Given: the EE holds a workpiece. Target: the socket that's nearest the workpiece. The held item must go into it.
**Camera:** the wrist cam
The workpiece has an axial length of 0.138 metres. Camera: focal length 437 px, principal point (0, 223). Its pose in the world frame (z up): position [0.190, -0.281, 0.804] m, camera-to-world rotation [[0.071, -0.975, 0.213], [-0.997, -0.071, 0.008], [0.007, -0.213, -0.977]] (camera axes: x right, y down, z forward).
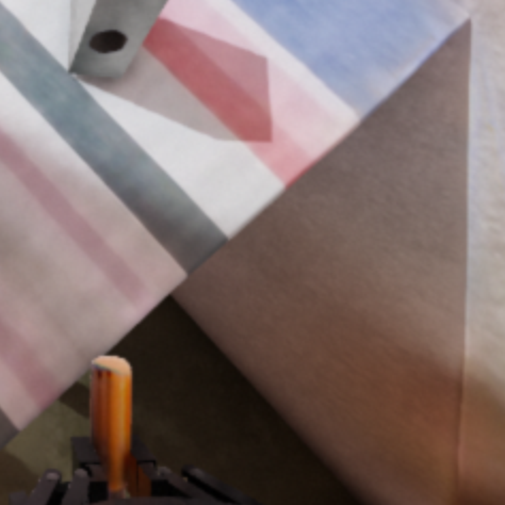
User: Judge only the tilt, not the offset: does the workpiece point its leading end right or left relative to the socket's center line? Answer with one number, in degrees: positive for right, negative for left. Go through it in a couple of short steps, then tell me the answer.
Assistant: Leading end at (110, 358)
50 mm back along its center line: (110, 486)
If it were straight, that would be at (108, 503)
The difference has a component of 2.0 px right
At about 2.8 px/mm, that's 2.0 / 2.8 = 0.7 mm
Its back end leans asin(0.7 / 50) = 1° that way, so its leading end points left
So: -1
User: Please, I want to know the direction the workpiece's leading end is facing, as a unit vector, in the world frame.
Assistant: [0.96, 0.08, 0.25]
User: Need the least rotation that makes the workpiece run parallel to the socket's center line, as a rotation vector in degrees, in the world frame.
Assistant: [0, 15, -4]
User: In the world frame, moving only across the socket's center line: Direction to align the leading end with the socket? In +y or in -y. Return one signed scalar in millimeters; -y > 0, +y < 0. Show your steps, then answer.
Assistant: Move right ≈ -3.4 mm, along [0.00, -0.97, 0.24]
Move away from the camera ≈ -2.0 mm, along [0.00, -0.24, -0.97]
y: -3.4 × -0.97 + -2.0 × -0.24 = 3.8 mm
So: -3.8
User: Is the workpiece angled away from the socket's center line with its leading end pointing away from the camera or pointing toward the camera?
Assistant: Toward
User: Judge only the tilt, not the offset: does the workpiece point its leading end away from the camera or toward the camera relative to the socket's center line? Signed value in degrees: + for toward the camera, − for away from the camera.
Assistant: 15
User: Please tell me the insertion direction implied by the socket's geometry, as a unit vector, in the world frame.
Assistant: [1.00, 0.00, 0.00]
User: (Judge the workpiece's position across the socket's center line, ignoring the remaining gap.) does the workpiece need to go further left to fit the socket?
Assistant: yes
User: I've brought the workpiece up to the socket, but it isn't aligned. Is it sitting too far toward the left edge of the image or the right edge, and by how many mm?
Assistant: The right edge, 3.4 mm
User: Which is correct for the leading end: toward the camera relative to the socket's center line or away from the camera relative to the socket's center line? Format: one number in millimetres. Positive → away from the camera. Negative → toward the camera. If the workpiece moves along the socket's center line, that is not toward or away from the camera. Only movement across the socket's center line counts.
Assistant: 2.0
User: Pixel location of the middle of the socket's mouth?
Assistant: (108, 42)
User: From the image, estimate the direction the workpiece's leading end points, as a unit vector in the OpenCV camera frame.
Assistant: [-0.01, -1.00, -0.04]
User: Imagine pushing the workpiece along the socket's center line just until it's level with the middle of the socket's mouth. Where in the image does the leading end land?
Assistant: (115, 44)
